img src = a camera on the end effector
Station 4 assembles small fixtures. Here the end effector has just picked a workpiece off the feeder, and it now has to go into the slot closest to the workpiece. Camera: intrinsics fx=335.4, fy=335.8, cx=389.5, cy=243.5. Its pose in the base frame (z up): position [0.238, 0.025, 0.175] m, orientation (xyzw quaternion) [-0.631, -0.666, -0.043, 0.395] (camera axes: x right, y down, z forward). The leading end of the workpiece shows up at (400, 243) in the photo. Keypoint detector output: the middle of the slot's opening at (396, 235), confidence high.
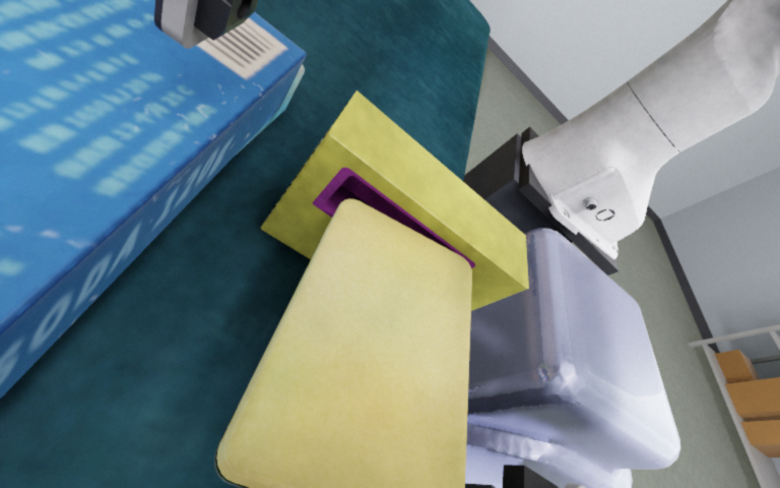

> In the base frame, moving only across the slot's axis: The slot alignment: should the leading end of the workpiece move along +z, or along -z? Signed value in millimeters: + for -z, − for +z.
-1.2
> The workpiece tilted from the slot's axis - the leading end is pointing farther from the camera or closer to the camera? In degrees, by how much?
farther, 3 degrees
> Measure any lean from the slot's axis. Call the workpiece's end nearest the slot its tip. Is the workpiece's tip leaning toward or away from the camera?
It's leaning away from the camera.
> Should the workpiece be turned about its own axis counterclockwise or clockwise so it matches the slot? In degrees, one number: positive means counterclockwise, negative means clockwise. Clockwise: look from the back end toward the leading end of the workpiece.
-10
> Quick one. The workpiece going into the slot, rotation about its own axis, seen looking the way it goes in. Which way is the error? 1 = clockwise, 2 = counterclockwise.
2
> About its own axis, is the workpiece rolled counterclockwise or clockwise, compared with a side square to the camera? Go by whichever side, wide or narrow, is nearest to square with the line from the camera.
clockwise
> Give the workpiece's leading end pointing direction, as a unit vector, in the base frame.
[-0.91, 0.41, -0.06]
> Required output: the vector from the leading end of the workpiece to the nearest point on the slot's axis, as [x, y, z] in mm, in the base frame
[-1.6, -3.7, 1.2]
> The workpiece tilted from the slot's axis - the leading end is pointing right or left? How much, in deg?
left, 1 degree
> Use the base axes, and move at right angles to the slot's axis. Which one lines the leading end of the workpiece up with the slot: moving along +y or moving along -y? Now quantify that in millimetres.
-y, 3.7 mm
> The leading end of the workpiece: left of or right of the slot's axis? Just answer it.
right
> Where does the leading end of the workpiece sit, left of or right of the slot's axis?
right
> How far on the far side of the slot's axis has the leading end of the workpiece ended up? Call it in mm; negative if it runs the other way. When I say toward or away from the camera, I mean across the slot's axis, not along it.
2.9
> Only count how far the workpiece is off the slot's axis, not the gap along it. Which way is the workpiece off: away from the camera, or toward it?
away
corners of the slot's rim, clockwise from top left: (351, 173), (469, 262), (430, 282), (321, 207)
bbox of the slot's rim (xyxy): [321, 173, 469, 282]
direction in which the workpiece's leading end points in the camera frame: [0.20, -0.69, 0.70]
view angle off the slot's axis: 47 degrees
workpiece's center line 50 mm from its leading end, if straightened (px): (375, 330)
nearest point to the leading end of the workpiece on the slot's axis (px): (395, 238)
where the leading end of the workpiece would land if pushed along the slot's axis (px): (400, 240)
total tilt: 3 degrees
